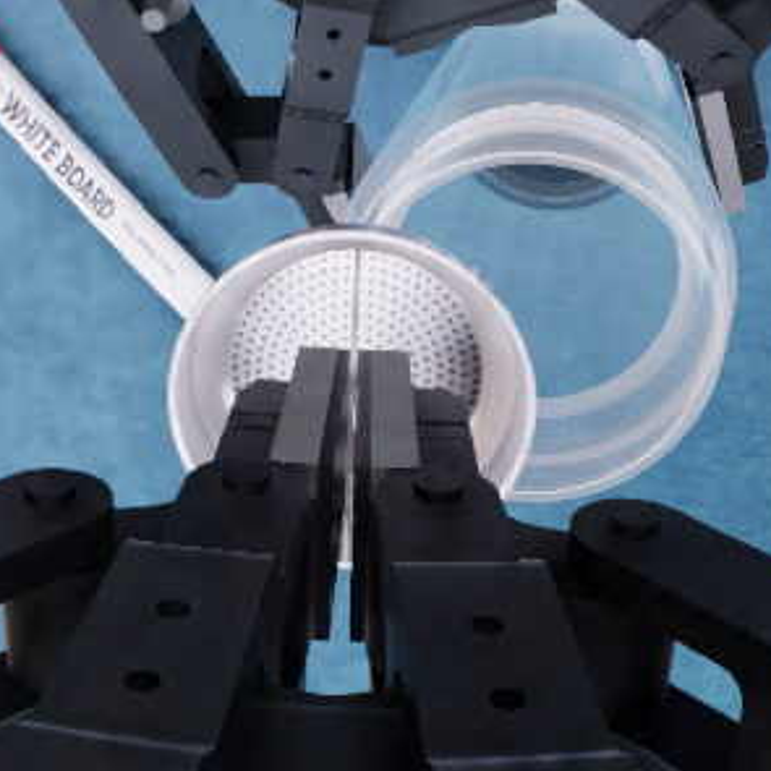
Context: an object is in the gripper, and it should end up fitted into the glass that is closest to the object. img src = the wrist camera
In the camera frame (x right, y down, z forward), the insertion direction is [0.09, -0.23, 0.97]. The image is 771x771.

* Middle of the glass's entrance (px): [529, 335]
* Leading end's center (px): [355, 372]
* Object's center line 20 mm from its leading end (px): [349, 425]
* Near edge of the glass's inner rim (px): [579, 169]
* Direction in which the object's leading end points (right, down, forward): [-0.05, -0.16, 0.99]
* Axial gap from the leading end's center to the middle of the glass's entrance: 13 mm
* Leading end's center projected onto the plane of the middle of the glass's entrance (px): [370, 337]

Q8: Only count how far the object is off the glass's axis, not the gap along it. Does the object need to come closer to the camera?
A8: Yes.

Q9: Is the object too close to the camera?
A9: No.

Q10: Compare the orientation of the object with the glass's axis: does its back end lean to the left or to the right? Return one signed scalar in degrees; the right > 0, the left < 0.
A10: +7

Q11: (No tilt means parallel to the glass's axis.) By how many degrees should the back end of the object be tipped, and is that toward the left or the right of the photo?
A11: 7°, toward the left.

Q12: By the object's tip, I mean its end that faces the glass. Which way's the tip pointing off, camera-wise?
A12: Away from the camera.

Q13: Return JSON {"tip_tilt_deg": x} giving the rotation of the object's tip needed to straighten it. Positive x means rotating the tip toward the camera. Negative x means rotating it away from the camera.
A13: {"tip_tilt_deg": 6}

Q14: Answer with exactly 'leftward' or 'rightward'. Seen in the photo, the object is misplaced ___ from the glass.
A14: leftward
